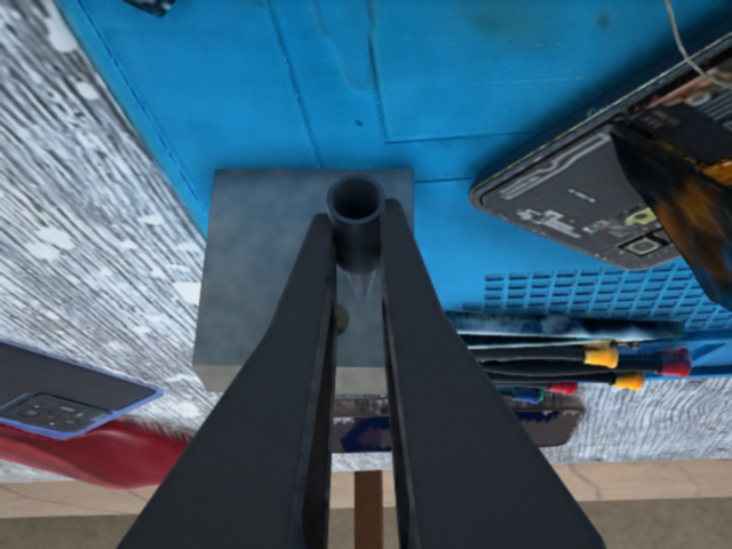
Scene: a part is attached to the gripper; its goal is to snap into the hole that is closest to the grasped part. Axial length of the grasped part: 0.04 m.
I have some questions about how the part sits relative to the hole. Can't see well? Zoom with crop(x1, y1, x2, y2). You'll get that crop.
crop(270, 210, 480, 420)
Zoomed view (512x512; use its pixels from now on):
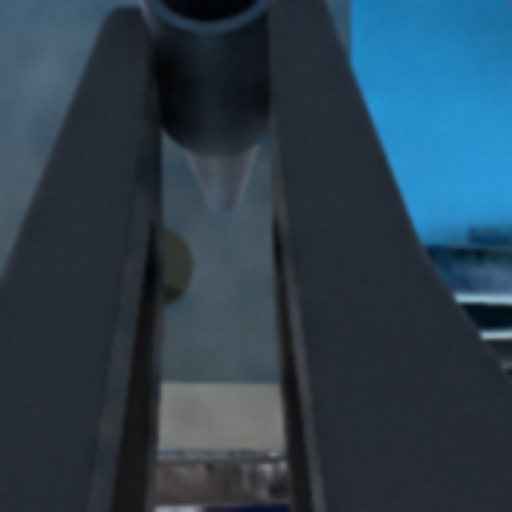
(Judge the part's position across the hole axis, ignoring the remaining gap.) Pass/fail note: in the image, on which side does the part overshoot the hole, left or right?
Right
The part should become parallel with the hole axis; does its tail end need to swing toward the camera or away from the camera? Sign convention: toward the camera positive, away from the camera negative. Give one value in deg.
0
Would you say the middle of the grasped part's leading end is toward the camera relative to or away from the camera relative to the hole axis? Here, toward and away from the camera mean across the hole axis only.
Toward
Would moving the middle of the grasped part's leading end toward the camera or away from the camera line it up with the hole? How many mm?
Away, 4.6 mm
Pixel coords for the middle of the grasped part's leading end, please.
(224, 200)
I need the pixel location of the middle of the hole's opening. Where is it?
(145, 266)
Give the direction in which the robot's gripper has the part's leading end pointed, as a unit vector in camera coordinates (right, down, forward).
[0.01, 0.43, 0.90]
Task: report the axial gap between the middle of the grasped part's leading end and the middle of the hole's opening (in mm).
24.2 mm
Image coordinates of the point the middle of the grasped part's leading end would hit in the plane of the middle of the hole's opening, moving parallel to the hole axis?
(230, 300)
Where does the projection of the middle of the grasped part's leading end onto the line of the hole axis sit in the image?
(129, 163)
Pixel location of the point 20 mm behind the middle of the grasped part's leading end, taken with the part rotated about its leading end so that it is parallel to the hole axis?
(218, 97)
